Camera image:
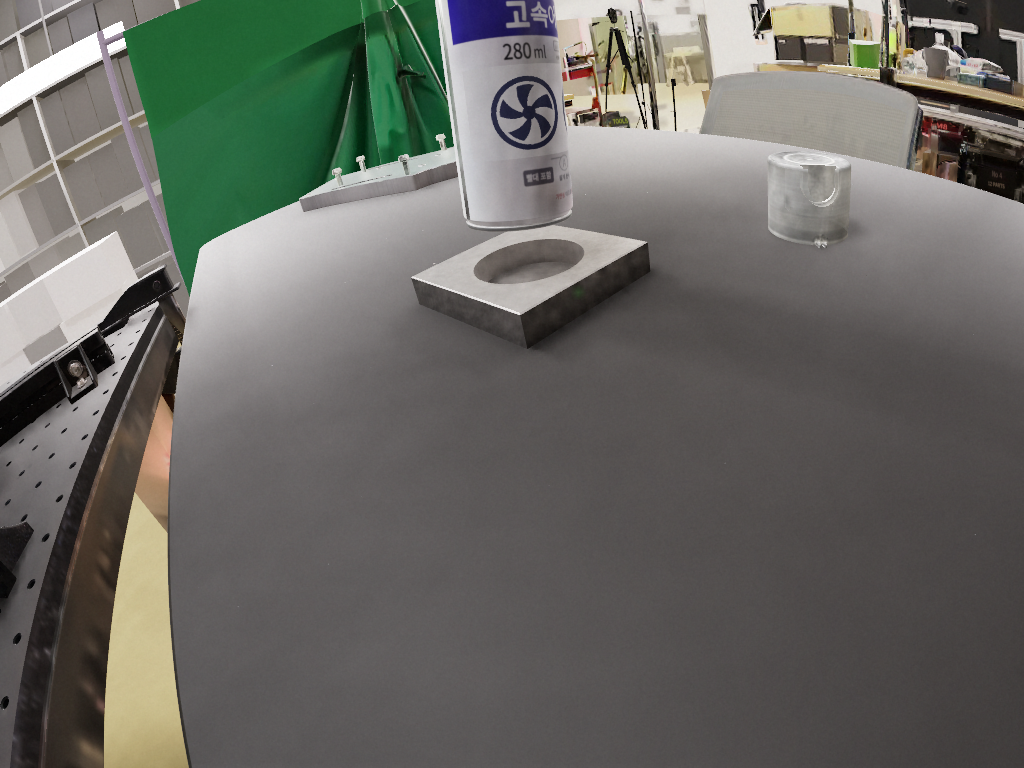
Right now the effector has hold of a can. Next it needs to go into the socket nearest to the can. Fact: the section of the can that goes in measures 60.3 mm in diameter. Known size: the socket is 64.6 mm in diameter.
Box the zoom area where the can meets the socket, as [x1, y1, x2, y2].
[260, 0, 750, 490]
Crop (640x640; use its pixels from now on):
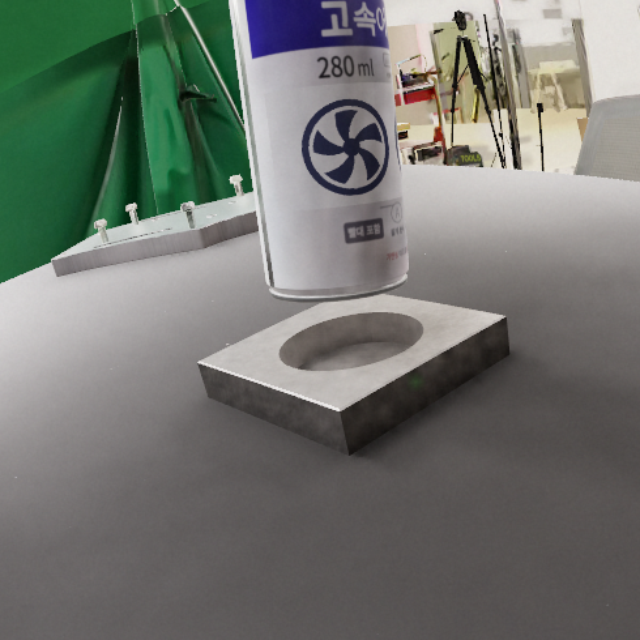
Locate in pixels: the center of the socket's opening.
[350, 338]
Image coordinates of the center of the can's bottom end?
[338, 285]
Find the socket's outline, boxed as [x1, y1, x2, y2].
[279, 312, 423, 371]
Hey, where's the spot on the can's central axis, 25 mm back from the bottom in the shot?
[332, 228]
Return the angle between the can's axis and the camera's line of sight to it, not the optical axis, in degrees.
77
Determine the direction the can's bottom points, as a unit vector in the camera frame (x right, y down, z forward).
[0.11, 0.85, 0.51]
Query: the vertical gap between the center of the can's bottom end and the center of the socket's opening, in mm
25
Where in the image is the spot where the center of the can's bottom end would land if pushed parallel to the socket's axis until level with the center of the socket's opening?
[349, 339]
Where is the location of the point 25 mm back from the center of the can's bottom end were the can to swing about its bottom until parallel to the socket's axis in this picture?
[327, 229]
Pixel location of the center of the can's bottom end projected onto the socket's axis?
[339, 285]
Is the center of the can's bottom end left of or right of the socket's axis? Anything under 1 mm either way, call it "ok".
ok
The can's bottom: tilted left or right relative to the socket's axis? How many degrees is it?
5° left
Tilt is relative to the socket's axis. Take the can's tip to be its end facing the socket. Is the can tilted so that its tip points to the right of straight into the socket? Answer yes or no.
no
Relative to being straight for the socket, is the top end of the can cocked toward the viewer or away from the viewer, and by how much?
Away from the viewer, 4°
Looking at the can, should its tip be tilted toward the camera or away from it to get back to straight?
away
